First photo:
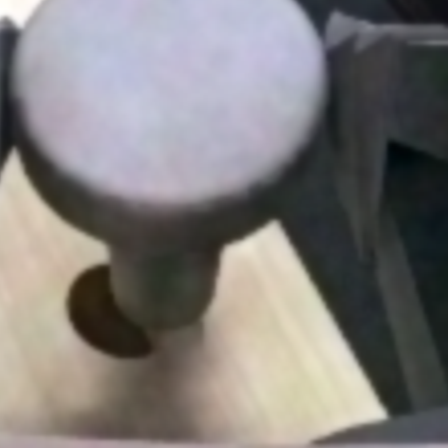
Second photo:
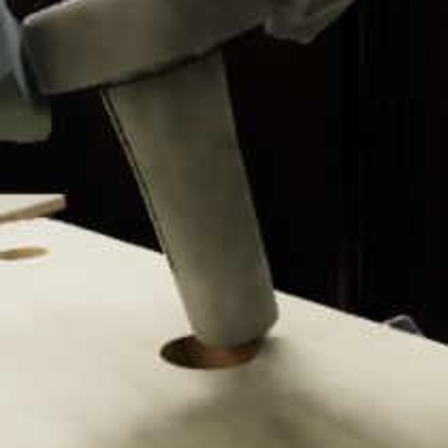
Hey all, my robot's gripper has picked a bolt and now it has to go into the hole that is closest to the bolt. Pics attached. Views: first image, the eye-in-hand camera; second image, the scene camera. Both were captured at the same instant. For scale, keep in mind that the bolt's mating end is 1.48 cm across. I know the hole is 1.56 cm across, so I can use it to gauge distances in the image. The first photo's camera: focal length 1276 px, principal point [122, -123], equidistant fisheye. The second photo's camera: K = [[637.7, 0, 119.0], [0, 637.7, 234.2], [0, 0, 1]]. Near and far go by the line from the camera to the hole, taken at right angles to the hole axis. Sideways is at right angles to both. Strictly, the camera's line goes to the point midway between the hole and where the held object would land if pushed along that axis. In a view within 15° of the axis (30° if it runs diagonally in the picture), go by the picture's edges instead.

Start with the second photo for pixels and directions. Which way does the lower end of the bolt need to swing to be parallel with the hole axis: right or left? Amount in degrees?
Left, 13°
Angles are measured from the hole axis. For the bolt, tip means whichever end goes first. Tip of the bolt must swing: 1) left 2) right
1
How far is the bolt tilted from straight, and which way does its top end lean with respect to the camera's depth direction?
11 degrees, top end toward the camera
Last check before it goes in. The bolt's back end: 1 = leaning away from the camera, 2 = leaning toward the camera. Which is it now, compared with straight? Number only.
2
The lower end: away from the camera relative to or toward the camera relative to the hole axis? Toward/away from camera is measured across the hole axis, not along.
Away
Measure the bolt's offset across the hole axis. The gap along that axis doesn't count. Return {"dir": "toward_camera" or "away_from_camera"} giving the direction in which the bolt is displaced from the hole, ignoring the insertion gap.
{"dir": "away_from_camera"}
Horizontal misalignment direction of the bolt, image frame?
right
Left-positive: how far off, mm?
-4.5 mm
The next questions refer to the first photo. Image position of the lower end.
[163, 285]
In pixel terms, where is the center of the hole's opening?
[121, 309]
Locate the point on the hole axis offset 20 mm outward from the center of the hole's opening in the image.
[160, 232]
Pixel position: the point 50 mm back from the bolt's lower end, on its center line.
[168, 92]
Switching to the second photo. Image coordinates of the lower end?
[235, 322]
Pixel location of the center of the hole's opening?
[208, 350]
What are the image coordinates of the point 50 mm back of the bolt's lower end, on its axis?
[143, 18]
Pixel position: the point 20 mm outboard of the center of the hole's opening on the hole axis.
[203, 228]
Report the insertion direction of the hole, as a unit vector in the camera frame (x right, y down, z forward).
[0.07, 0.98, 0.19]
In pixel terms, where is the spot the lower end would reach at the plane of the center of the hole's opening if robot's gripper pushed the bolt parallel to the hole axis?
[236, 341]
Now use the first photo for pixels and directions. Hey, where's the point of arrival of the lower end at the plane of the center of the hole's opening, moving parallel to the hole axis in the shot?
[157, 297]
